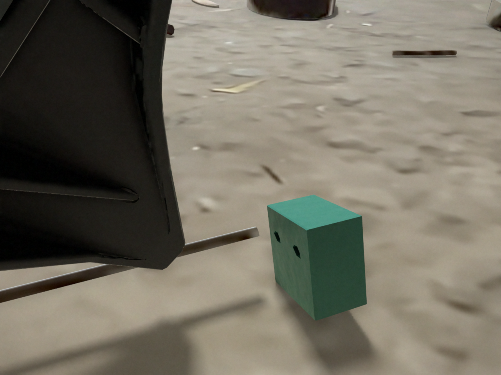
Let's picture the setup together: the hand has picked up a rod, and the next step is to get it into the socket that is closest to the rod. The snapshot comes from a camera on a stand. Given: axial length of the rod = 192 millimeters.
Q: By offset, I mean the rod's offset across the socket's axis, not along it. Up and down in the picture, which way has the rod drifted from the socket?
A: Up
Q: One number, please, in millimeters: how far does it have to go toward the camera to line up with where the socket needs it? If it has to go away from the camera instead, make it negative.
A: +4 mm
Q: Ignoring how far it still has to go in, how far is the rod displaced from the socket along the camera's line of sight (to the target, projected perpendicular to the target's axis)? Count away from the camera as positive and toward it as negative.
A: +4 mm
